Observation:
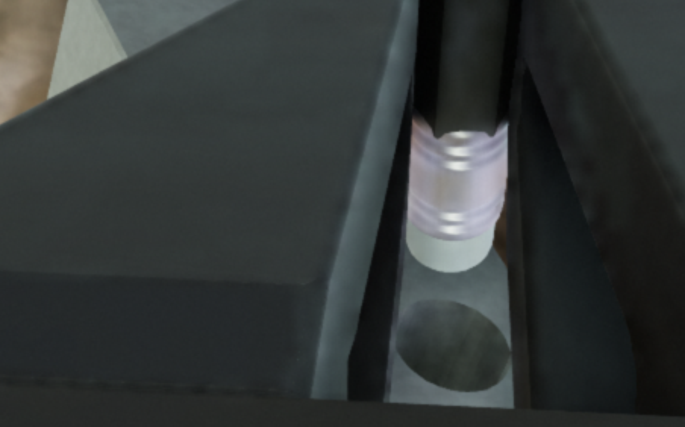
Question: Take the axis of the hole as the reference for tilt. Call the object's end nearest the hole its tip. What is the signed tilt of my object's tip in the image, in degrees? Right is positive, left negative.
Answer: 10°
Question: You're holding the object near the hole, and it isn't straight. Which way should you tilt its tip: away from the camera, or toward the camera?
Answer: toward
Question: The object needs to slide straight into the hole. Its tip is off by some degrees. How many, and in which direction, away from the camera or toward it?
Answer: 15 degrees, away from the camera.
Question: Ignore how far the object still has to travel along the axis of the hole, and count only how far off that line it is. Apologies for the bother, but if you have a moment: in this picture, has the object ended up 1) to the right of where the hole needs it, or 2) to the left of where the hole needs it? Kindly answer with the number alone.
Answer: 2
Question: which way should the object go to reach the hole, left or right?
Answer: right
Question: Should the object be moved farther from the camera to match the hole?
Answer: Yes
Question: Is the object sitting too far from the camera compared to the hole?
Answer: No
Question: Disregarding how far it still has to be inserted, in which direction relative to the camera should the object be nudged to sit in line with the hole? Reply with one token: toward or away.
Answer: away
